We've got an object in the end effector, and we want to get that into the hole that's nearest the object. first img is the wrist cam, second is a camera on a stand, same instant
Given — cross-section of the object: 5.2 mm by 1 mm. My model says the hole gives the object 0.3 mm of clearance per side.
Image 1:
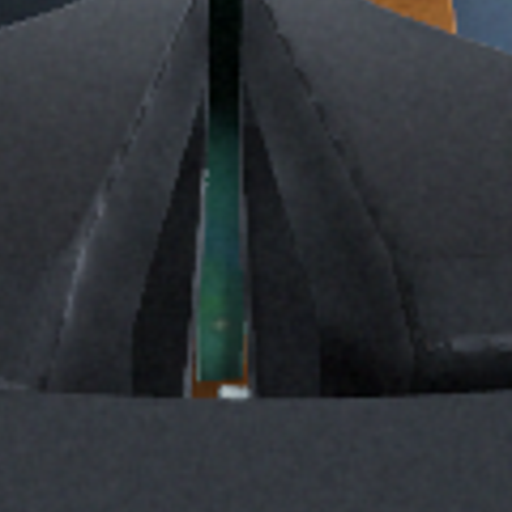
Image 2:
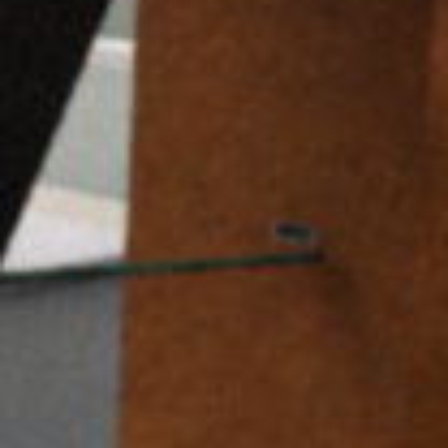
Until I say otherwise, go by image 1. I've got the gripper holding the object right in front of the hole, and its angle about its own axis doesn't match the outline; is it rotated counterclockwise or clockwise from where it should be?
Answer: It's rotated 11° counterclockwise from where it should be.
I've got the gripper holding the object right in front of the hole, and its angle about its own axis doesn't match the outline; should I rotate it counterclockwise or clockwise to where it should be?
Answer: Rotate it 11° clockwise.
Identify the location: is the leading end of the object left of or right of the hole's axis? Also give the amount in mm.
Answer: left, 3.1 mm
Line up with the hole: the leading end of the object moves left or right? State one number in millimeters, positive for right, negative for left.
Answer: 3.1
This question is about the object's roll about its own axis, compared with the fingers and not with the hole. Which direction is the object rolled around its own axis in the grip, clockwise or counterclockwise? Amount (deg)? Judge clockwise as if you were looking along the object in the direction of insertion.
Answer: counterclockwise, 6°
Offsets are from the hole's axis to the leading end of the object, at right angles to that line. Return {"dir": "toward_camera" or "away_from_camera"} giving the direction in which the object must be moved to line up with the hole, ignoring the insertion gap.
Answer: {"dir": "toward_camera"}
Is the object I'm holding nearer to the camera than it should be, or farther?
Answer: It's farther than it should be.
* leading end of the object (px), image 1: [219, 377]
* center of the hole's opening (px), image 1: [247, 393]
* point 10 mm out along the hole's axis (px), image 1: [249, 335]
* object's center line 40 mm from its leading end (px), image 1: [225, 100]
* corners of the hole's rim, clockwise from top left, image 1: [221, 386], [274, 389], [273, 400], [220, 397]
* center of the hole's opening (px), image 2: [293, 233]
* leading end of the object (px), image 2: [307, 257]
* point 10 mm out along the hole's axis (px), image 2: [213, 239]
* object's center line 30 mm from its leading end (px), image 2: [54, 274]
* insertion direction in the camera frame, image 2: [0.80, -0.12, 0.59]
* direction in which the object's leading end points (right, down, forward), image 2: [0.80, -0.12, 0.59]
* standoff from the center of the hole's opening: 0.6 mm
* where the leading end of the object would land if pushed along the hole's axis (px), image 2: [312, 257]
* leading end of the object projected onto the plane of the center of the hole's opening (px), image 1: [219, 380]
